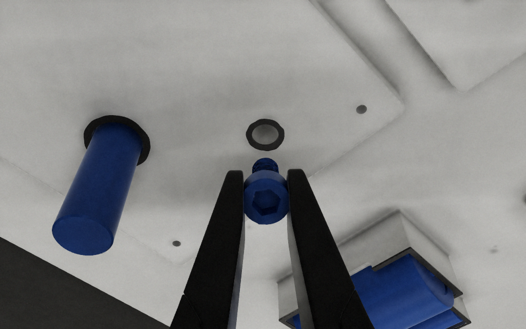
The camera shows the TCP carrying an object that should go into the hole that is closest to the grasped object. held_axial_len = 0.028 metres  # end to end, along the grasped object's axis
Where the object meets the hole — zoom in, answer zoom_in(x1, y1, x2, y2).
zoom_in(130, 30, 350, 250)
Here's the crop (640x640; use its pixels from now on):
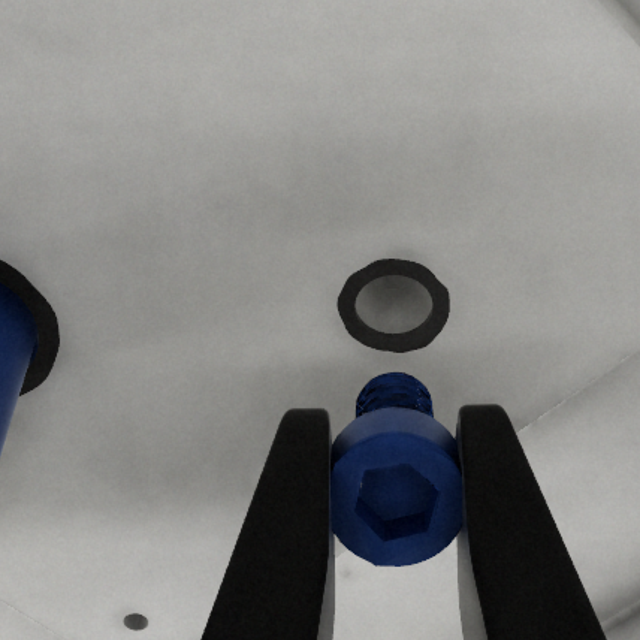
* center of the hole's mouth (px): (393, 307)
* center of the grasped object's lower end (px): (394, 407)
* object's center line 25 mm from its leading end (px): (395, 489)
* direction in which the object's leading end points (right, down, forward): [0.00, -0.28, 0.96]
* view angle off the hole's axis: 35 deg
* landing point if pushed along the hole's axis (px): (392, 324)
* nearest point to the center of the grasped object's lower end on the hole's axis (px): (395, 388)

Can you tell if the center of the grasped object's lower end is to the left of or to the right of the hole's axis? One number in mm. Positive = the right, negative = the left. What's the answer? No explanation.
-0.2

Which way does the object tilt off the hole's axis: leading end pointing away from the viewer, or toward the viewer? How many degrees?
away, 22 deg

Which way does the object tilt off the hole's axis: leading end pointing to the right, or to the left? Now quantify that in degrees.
0 deg

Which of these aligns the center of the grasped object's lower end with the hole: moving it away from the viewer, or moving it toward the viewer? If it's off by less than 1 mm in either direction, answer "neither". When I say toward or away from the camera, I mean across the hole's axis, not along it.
toward
